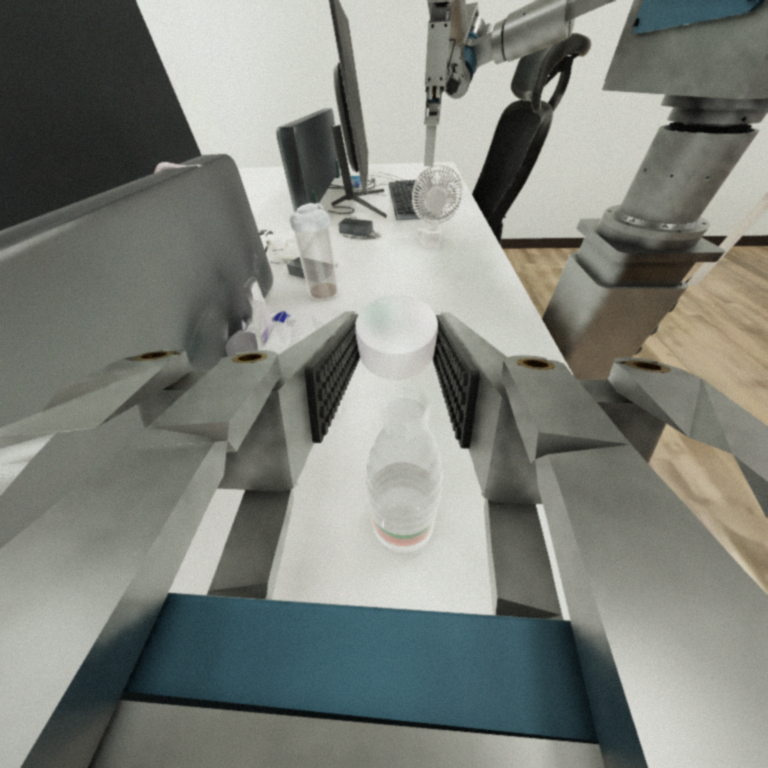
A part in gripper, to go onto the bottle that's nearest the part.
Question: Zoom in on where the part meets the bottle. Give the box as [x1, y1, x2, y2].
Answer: [320, 300, 480, 460]
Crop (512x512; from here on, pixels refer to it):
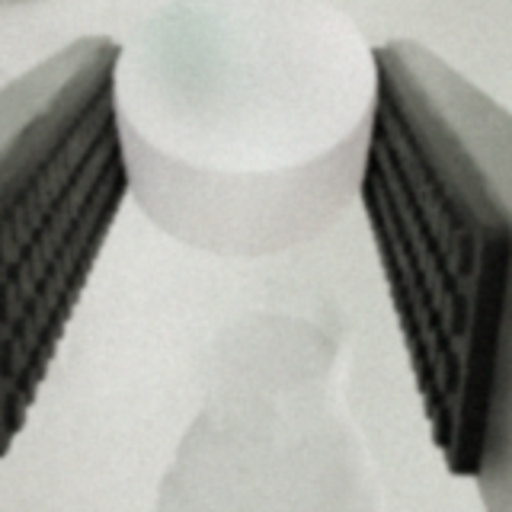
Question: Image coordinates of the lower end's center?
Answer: (244, 164)
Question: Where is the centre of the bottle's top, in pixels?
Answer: (271, 330)
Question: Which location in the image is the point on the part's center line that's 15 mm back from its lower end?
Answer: (244, 90)
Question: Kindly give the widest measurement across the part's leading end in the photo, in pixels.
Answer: 233 px
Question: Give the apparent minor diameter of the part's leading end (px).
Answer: 182 px
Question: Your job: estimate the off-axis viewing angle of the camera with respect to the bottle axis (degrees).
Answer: 39°
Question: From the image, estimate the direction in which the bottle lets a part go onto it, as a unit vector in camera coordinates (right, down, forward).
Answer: [0.03, 0.68, 0.73]
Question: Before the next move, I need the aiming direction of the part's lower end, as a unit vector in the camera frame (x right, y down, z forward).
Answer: [0.03, 0.54, 0.84]
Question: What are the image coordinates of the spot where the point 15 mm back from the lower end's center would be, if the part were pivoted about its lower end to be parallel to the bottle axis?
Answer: (244, 75)
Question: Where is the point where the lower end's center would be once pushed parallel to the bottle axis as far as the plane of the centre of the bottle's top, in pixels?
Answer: (244, 330)
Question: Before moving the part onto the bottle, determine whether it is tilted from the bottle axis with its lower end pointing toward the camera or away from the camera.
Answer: Away
